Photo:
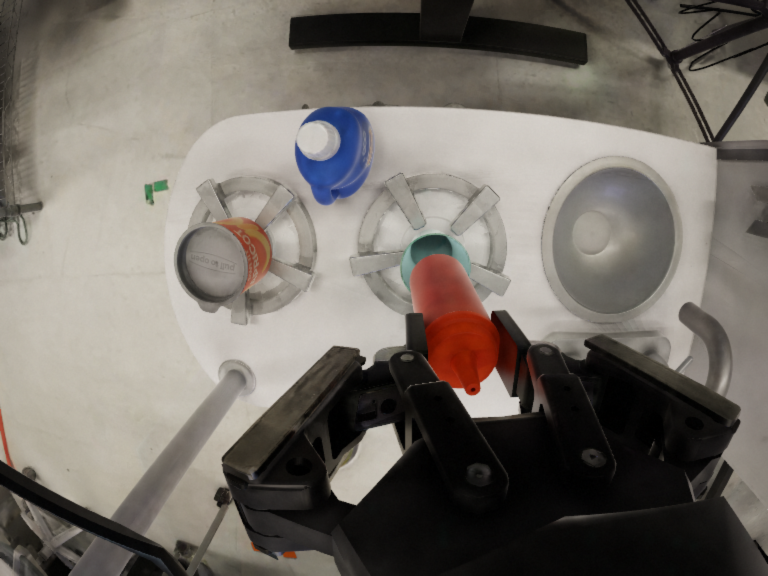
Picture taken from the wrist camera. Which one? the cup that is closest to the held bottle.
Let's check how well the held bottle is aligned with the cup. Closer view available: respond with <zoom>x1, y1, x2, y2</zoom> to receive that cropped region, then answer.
<zoom>300, 190, 540, 430</zoom>
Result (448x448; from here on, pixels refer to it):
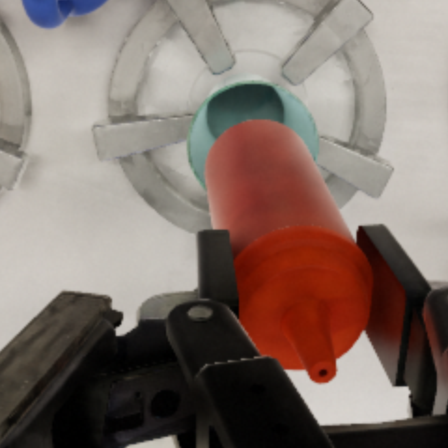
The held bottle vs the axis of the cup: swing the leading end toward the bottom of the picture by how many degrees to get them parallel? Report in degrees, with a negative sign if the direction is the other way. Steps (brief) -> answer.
Leading end at (258, 169)
50 mm back along its center line: (279, 235)
If it were straight, that would be at (270, 217)
The difference has a component of 18.2 px toward the bottom of the picture
At about 3.63 px/mm, that's 18.2 / 3.63 = 5.0 mm
Its rear end leans asin(5.0 / 50) = 6° that way, so its leading end points toward the top of the picture
So: 6
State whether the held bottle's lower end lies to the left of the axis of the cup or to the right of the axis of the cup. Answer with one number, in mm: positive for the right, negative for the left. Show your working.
Leading end at (258, 169), cup at (253, 146)
Gap along the axis ≈ 34.4 mm
Pushed straight in, it lands at (251, 146)
Its miss has a component of 1.3 px to the left
Scale that way ≈ 2.69 px/mm
Offset = 1.3 / 2.69 = 0.5 mm
So: -0.5
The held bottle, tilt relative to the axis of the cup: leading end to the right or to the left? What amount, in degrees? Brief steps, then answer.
Leading end at (258, 169)
50 mm back along its center line: (279, 235)
If it were straight, that would be at (270, 217)
The difference has a component of 9.8 px to the right
At about 3.8 px/mm, that's 9.8 / 3.8 = 2.6 mm
Its rear end leans asin(2.6 / 50) = 3° that way, so its leading end points to the left
So: Left, 3 deg
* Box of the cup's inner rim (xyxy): [189, 84, 315, 206]
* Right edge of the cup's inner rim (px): (316, 147)
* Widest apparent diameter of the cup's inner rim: 127 px
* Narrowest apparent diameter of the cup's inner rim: 121 px
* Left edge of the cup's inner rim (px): (189, 145)
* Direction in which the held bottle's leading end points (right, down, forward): [0.01, -0.36, 0.93]
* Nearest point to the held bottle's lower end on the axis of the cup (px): (259, 169)
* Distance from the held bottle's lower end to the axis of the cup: 0.5 mm
